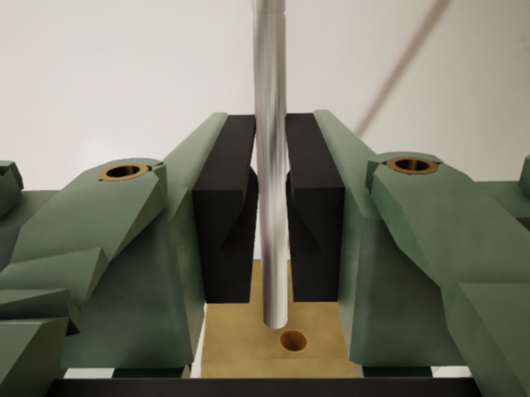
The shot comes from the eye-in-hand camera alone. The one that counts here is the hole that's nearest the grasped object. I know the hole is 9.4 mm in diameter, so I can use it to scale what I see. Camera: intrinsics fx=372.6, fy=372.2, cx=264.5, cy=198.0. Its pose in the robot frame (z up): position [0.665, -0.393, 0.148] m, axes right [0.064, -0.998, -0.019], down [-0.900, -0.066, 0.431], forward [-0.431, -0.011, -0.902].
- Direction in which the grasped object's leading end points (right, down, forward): [0.03, 0.90, 0.44]

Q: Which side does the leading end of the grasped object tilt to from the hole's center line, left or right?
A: Right

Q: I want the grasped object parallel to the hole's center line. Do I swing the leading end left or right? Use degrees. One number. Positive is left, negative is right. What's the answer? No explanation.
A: 5.3
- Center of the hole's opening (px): [293, 340]

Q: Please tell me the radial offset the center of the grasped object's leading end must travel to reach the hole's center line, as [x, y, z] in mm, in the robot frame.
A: [0.0, -6.9, 0.9]

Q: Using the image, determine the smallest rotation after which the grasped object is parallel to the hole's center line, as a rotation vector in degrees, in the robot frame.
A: [0, 1, -5]

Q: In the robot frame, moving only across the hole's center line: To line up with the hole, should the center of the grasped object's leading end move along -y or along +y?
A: -y
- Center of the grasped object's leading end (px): [275, 320]

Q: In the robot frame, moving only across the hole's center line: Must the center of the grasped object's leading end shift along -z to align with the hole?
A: No

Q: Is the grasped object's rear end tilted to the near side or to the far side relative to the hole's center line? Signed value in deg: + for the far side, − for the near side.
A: -1.2
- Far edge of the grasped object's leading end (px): [276, 312]
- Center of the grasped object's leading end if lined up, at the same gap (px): [295, 323]
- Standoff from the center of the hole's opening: 7.7 mm
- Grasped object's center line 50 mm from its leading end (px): [272, 188]
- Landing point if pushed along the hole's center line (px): [273, 337]
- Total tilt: 5.4°
